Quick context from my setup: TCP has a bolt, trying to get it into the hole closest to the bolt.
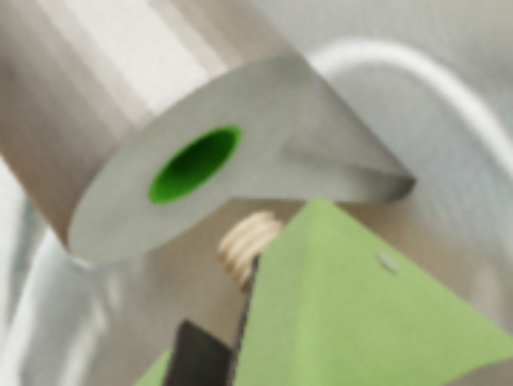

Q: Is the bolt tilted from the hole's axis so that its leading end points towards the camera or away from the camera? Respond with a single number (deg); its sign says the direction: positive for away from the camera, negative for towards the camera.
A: 3
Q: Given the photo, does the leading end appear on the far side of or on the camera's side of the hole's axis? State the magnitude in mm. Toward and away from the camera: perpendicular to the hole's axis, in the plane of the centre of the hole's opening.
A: Camera's side, 4.3 mm
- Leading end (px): (244, 232)
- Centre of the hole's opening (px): (195, 165)
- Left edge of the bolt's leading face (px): (214, 256)
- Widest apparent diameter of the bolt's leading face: 76 px
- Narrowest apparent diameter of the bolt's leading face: 25 px
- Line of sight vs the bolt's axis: 71°
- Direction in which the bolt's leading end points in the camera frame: [-0.57, -0.70, 0.43]
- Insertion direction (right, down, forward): [-0.59, -0.71, 0.38]
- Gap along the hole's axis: 8.7 mm
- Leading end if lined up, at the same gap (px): (256, 242)
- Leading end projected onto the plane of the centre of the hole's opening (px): (180, 152)
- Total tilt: 3°
